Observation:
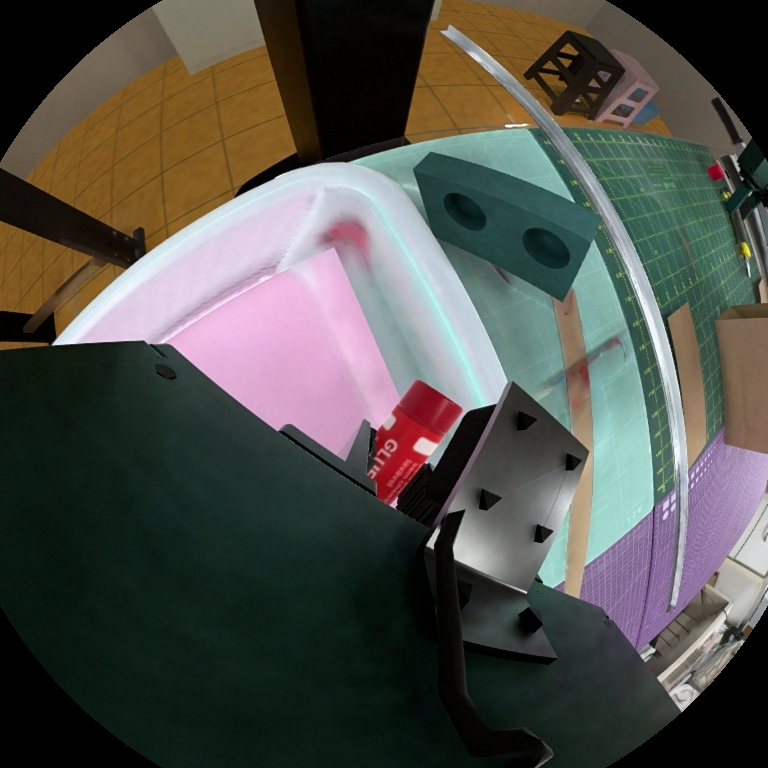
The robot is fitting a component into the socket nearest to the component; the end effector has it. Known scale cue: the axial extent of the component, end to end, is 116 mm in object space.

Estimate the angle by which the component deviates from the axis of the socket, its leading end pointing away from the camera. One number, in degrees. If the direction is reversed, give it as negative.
-3
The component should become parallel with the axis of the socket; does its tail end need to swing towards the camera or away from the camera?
towards
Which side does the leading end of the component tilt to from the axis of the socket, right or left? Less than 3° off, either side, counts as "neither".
neither
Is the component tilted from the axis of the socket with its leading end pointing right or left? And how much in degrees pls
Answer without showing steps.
2° left
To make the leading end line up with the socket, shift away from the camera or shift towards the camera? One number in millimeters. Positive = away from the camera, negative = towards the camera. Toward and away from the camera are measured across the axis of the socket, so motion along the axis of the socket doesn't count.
0
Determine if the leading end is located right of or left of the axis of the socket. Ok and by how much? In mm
5 mm left
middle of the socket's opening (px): [545, 249]
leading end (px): [440, 393]
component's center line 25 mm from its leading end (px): [411, 437]
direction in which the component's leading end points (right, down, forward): [0.55, -0.84, -0.06]
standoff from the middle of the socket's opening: 98 mm
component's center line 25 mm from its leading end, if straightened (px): [409, 437]
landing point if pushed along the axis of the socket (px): [537, 244]
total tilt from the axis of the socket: 3°
